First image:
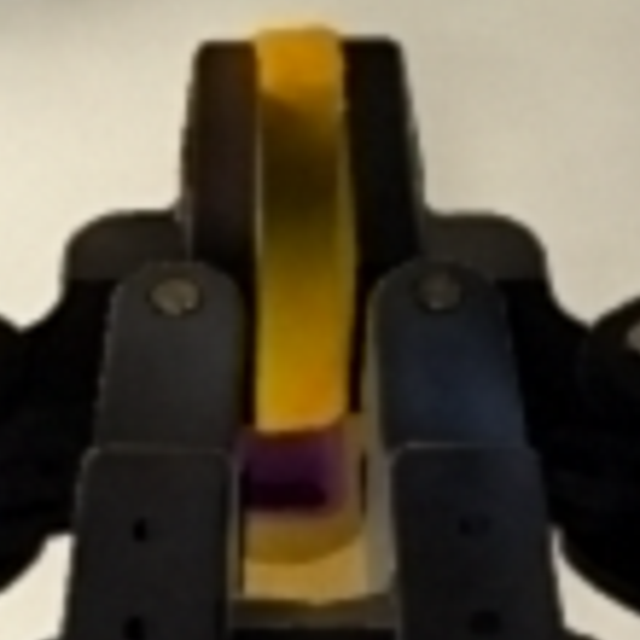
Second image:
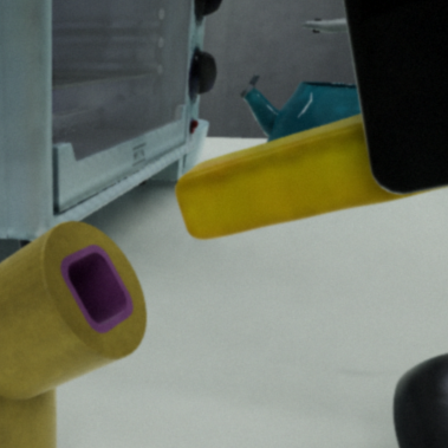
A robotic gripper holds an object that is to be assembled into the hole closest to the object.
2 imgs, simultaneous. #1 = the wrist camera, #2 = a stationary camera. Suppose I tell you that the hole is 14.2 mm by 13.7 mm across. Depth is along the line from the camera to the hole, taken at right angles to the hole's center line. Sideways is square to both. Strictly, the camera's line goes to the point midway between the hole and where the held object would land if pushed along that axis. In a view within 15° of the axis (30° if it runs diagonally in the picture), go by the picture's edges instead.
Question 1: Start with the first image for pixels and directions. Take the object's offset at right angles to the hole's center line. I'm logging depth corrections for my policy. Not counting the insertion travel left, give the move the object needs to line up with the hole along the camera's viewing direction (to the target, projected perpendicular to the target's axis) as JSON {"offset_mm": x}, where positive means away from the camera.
{"offset_mm": 5.1}
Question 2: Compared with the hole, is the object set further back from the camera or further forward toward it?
Further forward
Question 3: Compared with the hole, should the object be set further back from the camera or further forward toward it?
Further back
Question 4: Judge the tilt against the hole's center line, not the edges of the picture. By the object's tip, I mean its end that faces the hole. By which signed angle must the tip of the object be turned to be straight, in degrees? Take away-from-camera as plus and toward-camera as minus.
+15°
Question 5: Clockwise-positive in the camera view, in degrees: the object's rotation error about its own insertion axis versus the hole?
-7°
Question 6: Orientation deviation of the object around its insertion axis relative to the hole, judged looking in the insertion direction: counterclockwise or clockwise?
counterclockwise
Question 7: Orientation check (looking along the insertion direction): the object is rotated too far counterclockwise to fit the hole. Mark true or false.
True
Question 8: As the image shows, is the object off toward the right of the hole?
Yes
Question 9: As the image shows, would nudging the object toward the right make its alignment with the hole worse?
Yes
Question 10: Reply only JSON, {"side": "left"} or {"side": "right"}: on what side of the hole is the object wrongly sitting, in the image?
{"side": "right"}
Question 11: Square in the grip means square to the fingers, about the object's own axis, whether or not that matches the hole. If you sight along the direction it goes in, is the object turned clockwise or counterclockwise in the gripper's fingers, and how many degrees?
Counterclockwise, 9 degrees
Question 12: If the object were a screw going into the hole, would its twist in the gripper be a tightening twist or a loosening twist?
It would be a loosening twist of 9 degrees.
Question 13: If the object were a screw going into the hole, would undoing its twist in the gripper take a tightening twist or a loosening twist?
It would take a tightening twist of 9 degrees.
